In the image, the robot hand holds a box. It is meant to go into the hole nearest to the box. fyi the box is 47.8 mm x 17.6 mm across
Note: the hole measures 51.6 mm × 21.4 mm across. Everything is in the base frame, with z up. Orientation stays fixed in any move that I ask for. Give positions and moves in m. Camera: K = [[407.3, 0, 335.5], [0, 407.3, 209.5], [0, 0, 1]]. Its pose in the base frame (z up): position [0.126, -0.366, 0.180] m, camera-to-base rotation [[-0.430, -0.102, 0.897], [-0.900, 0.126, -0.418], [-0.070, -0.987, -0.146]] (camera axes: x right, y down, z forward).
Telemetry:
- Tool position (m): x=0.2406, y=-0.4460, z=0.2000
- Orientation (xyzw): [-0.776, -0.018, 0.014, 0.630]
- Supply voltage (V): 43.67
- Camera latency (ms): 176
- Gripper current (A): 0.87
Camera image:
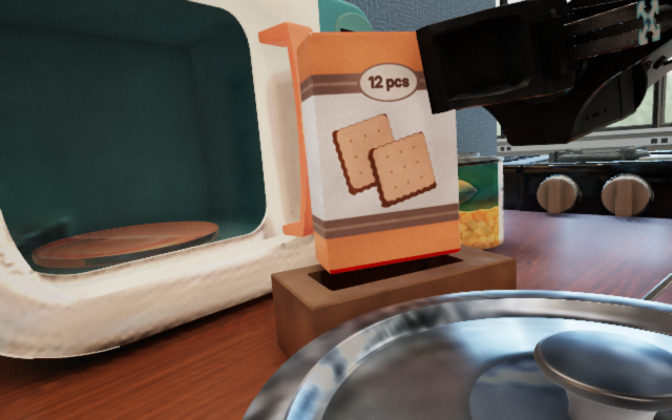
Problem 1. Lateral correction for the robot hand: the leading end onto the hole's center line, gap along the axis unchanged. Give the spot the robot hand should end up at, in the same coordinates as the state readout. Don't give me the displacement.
x=0.2393, y=-0.4443, z=0.2000
